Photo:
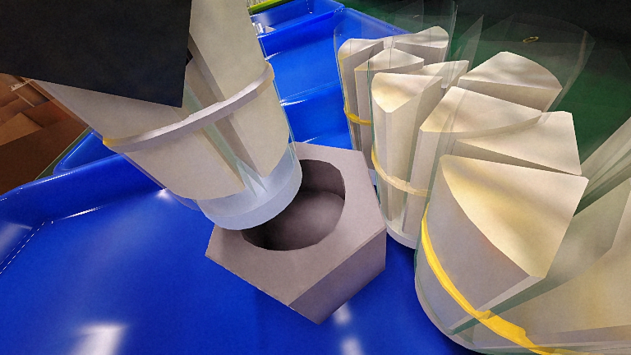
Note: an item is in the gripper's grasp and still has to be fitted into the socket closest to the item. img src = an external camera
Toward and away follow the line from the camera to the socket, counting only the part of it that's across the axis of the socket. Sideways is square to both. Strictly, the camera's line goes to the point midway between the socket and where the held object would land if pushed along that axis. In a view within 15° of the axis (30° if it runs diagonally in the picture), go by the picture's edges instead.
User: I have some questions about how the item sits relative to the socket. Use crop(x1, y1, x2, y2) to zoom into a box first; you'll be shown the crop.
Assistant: crop(140, 40, 390, 290)
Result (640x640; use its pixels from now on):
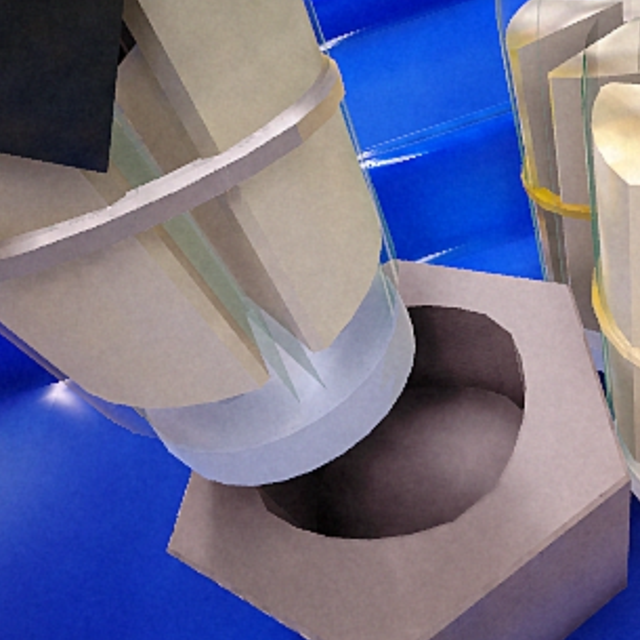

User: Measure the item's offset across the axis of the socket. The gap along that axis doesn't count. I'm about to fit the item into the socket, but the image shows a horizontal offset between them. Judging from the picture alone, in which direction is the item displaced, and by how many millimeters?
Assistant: Left, 9.0 mm.

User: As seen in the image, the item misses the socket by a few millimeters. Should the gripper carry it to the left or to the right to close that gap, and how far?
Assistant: To the right, 9.0 mm

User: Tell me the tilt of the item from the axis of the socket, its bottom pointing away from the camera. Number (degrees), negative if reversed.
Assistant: -1

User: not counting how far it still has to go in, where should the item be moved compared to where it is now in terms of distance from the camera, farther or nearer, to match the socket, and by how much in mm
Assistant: nearer, 6.5 mm

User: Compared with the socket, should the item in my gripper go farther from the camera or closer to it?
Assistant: It should go closer to the camera.
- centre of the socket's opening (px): (387, 403)
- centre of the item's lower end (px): (297, 376)
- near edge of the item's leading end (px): (342, 461)
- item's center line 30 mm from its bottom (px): (173, 194)
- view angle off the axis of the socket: 41°
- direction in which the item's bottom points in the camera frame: [0.23, 0.67, 0.70]
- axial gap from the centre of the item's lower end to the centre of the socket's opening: 8.1 mm
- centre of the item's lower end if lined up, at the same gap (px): (369, 369)
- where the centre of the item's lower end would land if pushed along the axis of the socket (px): (319, 408)
